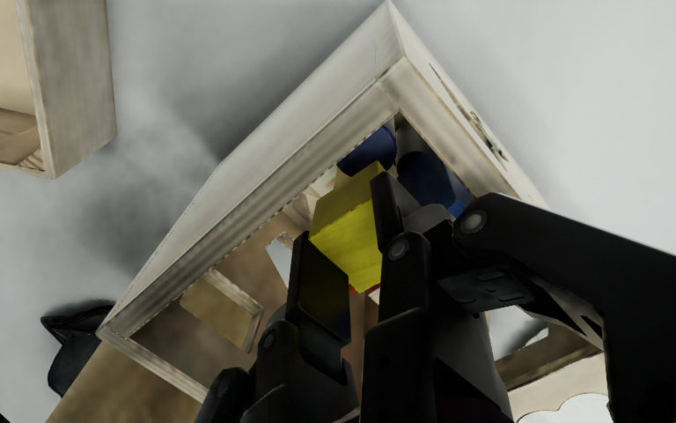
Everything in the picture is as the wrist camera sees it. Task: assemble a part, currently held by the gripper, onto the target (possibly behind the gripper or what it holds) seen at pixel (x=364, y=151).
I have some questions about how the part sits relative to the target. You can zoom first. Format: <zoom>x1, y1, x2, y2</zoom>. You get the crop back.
<zoom>210, 20, 450, 260</zoom>
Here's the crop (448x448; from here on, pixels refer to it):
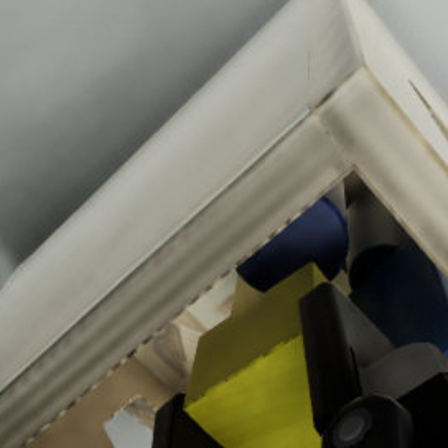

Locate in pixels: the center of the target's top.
[287, 245]

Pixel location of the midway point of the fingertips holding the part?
[272, 375]

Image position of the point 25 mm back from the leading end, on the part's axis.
[295, 416]

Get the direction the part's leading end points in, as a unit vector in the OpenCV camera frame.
[0.06, -0.49, 0.87]

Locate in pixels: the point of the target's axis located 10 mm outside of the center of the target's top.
[286, 263]

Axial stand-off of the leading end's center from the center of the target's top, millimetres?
31.3 mm

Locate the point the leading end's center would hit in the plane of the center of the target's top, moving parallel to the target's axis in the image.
[297, 284]

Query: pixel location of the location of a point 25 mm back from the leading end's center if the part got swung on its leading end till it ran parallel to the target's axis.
[293, 419]

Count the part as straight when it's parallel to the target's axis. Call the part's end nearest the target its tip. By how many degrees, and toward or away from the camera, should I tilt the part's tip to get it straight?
2 degrees, toward the camera.

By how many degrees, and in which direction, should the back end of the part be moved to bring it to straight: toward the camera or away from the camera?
2°, away from the camera

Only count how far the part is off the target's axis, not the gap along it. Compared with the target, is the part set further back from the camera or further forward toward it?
Further back

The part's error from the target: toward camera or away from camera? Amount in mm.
Away from camera, 10.1 mm.

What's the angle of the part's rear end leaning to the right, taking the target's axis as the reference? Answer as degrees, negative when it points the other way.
1

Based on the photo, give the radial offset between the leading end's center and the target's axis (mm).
10.5 mm

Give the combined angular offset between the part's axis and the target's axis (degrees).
2°
